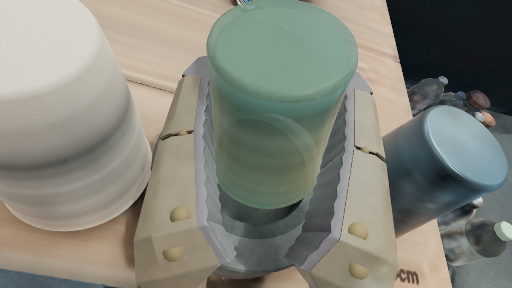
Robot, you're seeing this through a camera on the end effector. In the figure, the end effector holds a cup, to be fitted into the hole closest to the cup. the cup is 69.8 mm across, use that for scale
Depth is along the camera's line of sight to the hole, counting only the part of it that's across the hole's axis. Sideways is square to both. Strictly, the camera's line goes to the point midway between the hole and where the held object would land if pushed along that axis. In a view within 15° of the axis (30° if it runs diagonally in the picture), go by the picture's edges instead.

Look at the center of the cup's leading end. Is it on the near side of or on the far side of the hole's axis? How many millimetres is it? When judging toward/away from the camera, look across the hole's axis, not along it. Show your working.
Bottom at (266, 155), hole at (254, 166)
Gap along the axis ≈ 9.5 mm
Pushed straight in, it lands at (262, 161)
Its miss has a component of 7.8 px to the far side
Scale that way ≈ 1.33 px/mm
Offset = 7.8 / 1.33 = 5.9 mm
=> far side, 5.9 mm
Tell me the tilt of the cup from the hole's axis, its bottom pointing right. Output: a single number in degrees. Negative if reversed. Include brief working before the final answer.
Bottom at (266, 155)
50 mm back along its center line: (274, 102)
If it were straight, that would be at (298, 106)
The difference has a component of 23.0 px left
At about 2.12 px/mm, that's 23.0 / 2.12 = 10.8 mm
Its back end leans asin(10.8 / 50) = 12° that way, so its bottom points right
=> 12
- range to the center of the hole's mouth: 17.6 cm
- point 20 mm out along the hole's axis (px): (264, 151)
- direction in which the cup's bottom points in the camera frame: [-0.04, 0.53, 0.85]
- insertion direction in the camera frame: [-0.27, 0.49, 0.83]
